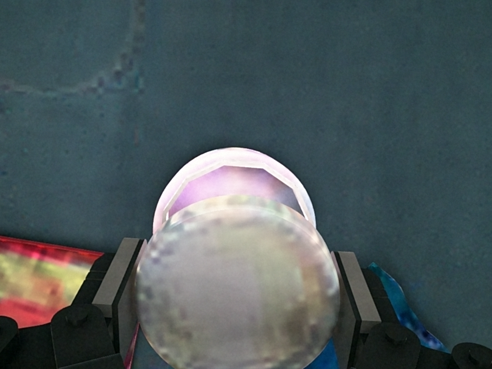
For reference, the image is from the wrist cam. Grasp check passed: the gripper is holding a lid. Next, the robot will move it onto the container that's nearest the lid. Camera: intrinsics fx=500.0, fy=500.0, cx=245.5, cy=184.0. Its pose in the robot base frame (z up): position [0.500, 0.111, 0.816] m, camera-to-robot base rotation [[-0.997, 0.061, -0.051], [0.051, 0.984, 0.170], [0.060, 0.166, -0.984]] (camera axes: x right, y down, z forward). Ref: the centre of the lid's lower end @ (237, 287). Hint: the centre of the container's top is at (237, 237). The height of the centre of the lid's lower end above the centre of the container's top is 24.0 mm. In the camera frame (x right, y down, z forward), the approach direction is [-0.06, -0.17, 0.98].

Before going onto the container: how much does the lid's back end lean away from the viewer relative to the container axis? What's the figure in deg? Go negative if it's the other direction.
8

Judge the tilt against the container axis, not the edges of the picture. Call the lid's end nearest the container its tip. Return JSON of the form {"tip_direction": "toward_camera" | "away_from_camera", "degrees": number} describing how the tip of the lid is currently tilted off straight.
{"tip_direction": "toward_camera", "degrees": 8}

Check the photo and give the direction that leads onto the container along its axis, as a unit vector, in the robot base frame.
[0.00, 0.00, -1.00]

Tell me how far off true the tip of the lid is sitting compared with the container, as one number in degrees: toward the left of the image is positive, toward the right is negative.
-5°

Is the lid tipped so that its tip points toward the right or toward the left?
Its tip points toward the right.

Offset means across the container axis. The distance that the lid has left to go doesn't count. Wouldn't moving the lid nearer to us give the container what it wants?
Yes

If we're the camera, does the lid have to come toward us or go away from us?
toward us

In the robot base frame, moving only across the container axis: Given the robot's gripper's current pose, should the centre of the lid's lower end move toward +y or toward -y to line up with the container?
-y

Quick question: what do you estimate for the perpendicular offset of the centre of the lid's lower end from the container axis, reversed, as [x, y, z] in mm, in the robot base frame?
[-1.4, -8.6, 0.0]

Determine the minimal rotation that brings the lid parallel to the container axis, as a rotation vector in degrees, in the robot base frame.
[9, -4, 0]

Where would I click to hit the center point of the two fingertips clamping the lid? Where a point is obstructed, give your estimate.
(237, 271)

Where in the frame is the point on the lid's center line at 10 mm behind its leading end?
(237, 305)

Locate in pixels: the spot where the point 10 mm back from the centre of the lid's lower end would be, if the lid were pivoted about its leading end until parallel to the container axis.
(239, 300)
